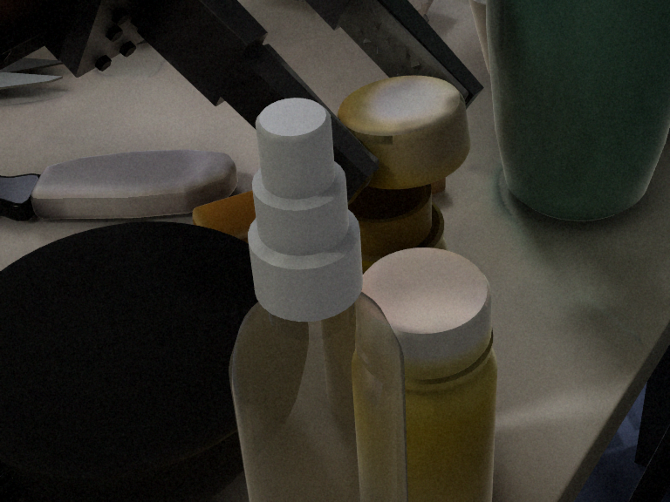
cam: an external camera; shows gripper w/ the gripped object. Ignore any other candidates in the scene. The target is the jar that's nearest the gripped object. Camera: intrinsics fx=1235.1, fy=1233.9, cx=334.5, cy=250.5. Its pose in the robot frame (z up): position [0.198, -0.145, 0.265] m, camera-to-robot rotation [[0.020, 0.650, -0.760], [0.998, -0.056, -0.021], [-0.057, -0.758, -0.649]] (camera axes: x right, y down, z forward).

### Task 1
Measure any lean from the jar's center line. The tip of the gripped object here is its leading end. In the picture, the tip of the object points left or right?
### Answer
right
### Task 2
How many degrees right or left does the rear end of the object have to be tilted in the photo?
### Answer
6° right.
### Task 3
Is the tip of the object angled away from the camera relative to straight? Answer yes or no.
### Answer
no
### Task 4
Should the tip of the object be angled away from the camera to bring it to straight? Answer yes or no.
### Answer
yes
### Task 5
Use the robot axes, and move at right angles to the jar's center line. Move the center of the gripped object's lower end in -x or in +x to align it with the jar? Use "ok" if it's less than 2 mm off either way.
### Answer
ok
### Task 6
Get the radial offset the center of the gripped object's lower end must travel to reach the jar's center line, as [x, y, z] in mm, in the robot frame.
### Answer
[-0.5, -7.0, 0.0]
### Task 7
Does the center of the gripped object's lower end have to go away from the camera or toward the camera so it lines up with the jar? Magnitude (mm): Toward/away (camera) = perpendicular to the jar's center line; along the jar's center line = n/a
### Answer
Away, 0.3 mm
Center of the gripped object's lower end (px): x=406, y=155
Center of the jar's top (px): x=379, y=189
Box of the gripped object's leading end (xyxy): [342, 123, 471, 190]
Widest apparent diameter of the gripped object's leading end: 130 px
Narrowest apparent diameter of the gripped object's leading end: 65 px
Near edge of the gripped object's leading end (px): x=407, y=190
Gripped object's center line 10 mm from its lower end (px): x=401, y=120
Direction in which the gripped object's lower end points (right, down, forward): [0.16, 0.81, 0.56]
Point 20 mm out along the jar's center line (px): x=376, y=124
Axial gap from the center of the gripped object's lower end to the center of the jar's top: 10.5 mm
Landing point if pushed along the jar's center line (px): x=407, y=189
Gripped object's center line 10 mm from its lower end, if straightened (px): x=405, y=122
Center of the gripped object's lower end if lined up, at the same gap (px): x=377, y=156
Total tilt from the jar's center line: 8°
